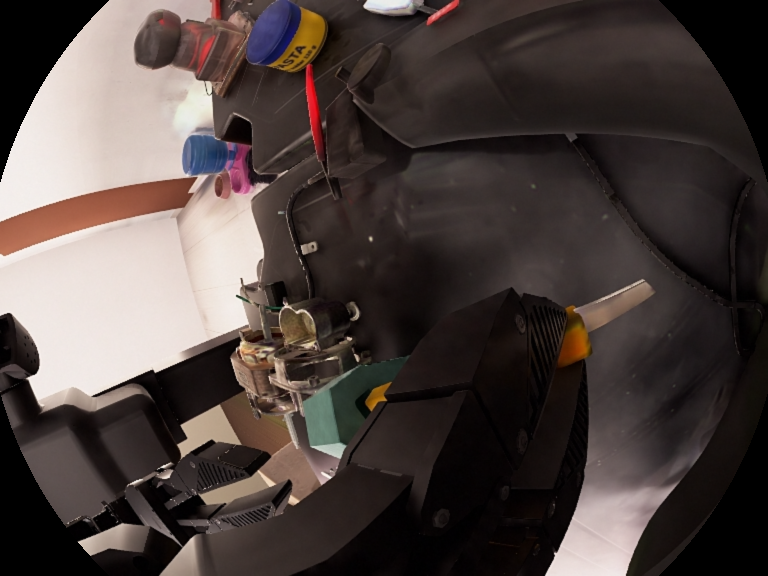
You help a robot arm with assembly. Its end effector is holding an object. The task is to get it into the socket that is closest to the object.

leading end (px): (377, 409)
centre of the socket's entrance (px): (372, 411)
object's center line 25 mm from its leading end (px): (414, 398)
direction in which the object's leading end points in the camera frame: [-0.77, 0.45, 0.45]
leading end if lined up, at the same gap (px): (375, 410)
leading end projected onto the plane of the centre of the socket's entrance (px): (374, 410)
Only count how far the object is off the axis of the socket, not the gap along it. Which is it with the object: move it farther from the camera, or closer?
Move it closer to the camera, 2 mm.
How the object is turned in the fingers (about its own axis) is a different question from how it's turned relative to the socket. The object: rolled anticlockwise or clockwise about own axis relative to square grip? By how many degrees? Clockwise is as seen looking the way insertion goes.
7° anticlockwise
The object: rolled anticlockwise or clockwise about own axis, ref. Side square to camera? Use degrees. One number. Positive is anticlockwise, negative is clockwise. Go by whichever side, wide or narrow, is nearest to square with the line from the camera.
+33
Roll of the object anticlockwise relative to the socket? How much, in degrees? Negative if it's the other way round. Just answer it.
+8
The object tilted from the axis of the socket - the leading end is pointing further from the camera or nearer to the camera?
nearer
